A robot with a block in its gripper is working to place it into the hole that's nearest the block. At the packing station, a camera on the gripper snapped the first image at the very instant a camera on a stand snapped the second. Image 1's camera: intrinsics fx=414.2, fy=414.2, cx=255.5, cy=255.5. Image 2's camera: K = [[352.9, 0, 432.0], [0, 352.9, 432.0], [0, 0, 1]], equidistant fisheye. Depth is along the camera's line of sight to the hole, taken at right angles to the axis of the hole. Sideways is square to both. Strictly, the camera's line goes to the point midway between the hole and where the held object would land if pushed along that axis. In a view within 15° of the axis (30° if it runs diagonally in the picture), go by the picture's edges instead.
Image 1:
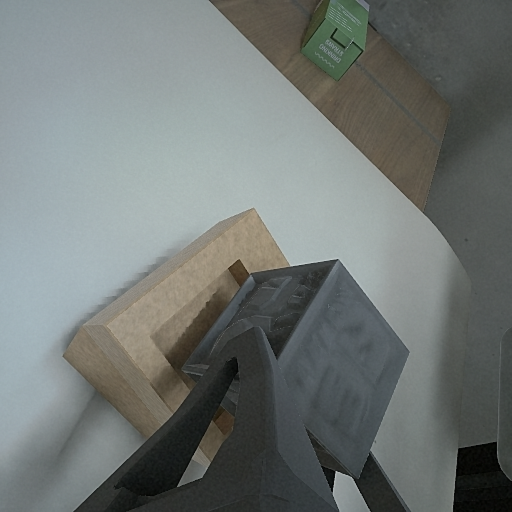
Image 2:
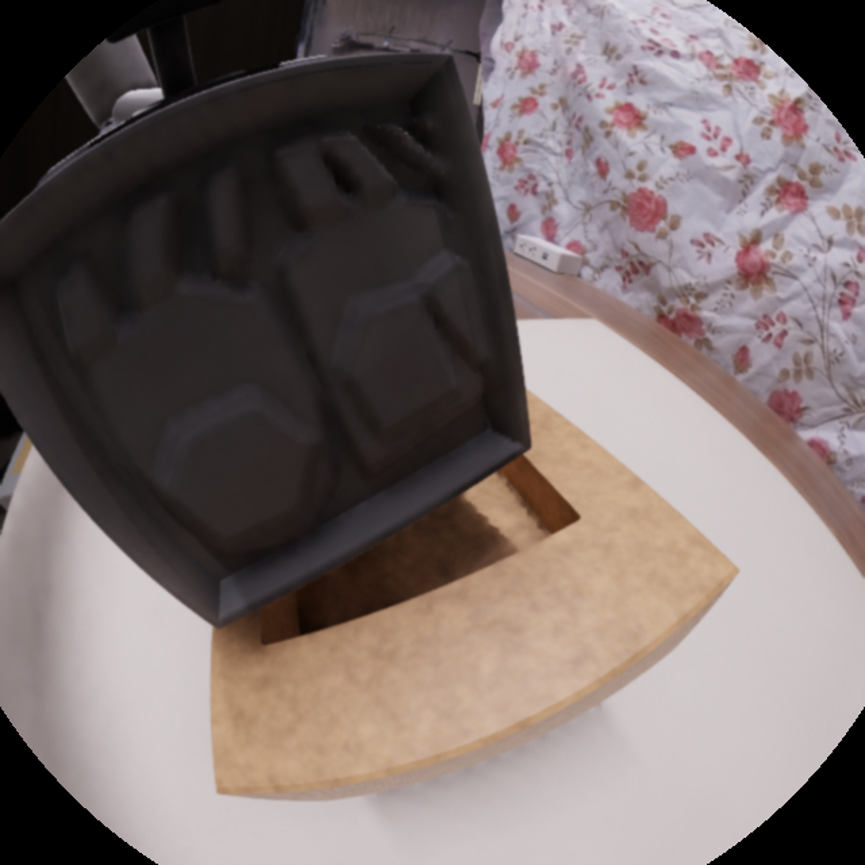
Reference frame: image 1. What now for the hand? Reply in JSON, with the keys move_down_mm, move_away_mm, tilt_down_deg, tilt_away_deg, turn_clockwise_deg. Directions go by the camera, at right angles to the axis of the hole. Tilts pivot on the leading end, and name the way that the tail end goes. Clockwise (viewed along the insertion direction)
{"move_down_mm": -5.0, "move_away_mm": -5.7, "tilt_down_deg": -1, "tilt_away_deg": -2, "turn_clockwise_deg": 11}

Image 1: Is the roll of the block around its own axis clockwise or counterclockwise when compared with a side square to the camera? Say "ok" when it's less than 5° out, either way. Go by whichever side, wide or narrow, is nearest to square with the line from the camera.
clockwise

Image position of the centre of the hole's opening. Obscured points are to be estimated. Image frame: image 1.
[232, 343]

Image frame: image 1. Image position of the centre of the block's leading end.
[256, 356]

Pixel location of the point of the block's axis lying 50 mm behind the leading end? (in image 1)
[340, 365]

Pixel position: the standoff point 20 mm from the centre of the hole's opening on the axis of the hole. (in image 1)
[256, 344]

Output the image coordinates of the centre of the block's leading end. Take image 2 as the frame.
[326, 452]

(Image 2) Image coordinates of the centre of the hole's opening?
[381, 483]

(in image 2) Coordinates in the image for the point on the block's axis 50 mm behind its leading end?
[211, 193]

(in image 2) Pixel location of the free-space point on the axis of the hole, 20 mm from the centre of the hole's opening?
[348, 403]

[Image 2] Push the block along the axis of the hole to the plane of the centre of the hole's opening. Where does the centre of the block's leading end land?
[349, 497]

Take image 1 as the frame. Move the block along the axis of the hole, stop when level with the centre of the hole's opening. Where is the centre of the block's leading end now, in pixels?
[241, 354]
